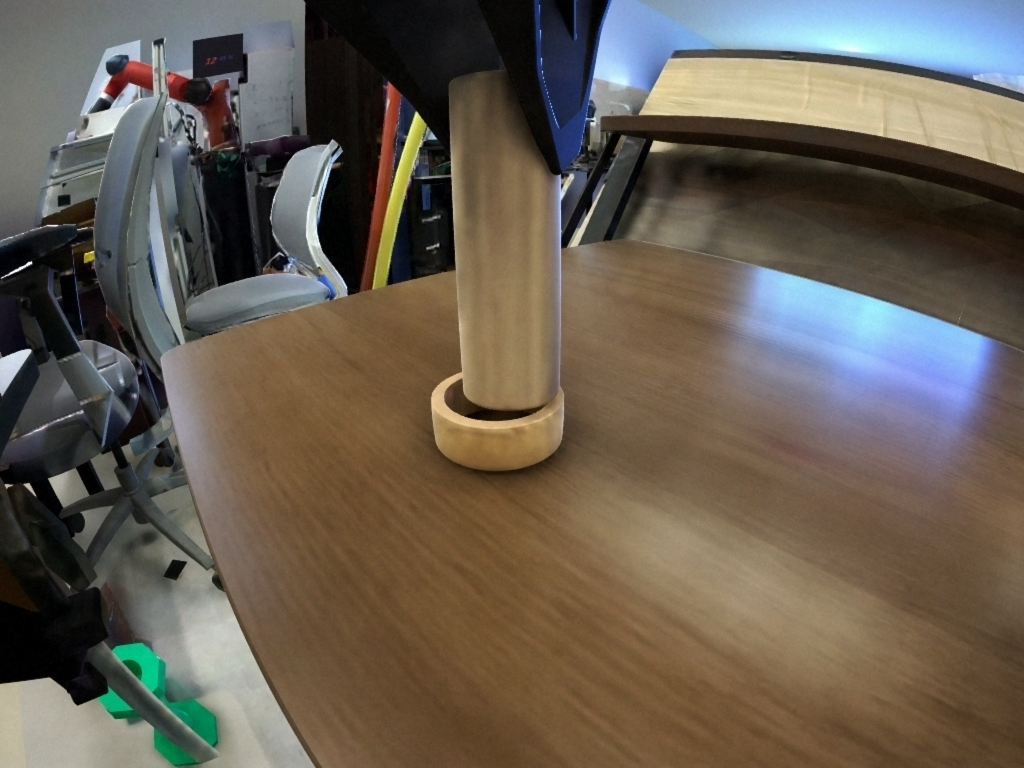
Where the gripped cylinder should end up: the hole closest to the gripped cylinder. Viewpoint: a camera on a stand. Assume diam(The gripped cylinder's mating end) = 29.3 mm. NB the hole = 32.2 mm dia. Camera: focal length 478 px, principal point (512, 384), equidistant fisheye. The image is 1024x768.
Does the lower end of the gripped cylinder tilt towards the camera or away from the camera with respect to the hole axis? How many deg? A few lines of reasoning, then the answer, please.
If it were straight, the gripped cylinder would be seen about 63° from end-on
It's seen about 65° from end-on
Its upper end leans 65 - 63 = 2° away from the camera, so its lower end points towards the camera
Answer: 2° towards
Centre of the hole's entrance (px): (497, 393)
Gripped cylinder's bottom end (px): (511, 389)
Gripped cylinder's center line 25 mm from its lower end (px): (509, 310)
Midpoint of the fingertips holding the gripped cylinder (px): (517, 165)
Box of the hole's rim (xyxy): [444, 370, 550, 420]
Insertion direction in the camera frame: [0.02, 0.89, 0.45]
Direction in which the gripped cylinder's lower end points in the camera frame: [0.03, 0.91, 0.41]
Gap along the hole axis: 1.1 mm
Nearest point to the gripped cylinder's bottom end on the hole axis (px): (497, 389)
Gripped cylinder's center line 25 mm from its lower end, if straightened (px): (510, 311)
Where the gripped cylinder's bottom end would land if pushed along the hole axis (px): (511, 393)
